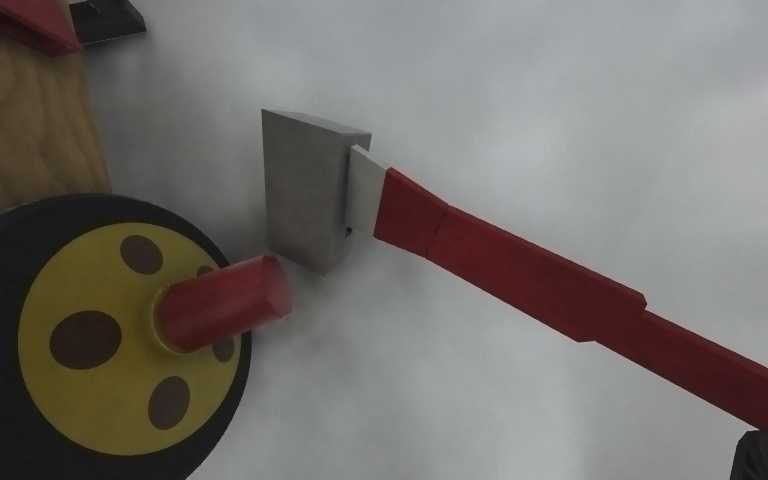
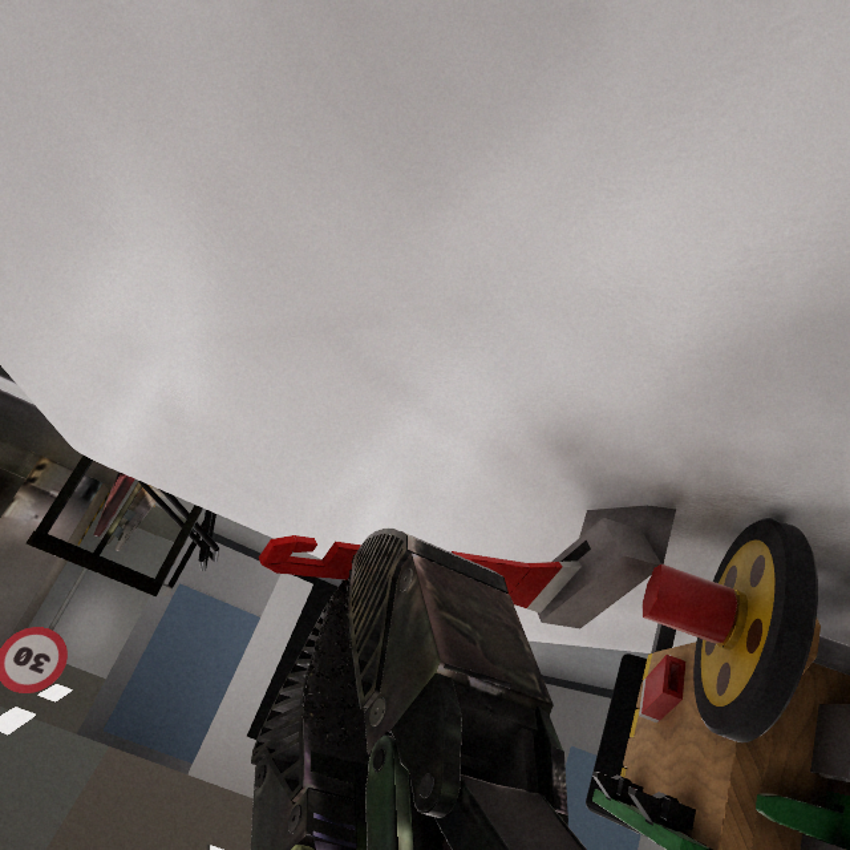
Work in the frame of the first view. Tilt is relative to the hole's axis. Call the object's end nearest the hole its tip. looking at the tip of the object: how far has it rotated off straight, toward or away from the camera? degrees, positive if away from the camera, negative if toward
+5.1°
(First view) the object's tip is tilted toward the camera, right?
no
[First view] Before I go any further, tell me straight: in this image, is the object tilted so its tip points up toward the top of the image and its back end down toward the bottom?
Yes
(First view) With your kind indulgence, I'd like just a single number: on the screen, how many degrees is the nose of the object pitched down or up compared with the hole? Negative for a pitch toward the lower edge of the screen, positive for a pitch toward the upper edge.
+6.3°
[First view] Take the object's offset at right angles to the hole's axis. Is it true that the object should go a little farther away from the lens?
Yes
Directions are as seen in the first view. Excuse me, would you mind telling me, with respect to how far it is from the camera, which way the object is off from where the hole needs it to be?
Too near the camera
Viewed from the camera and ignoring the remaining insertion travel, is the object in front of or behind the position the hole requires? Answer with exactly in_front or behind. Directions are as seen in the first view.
in_front
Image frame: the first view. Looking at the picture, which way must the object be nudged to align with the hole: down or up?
Down
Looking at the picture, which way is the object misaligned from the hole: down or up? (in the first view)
Up
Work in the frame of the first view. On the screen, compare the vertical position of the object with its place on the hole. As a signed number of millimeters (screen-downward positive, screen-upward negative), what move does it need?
+2.9 mm
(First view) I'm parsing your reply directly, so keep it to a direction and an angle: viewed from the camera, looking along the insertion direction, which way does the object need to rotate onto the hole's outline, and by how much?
clockwise 10.8°
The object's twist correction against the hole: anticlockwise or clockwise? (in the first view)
The twist correction is clockwise.
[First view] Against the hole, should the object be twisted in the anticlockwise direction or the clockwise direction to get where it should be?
clockwise
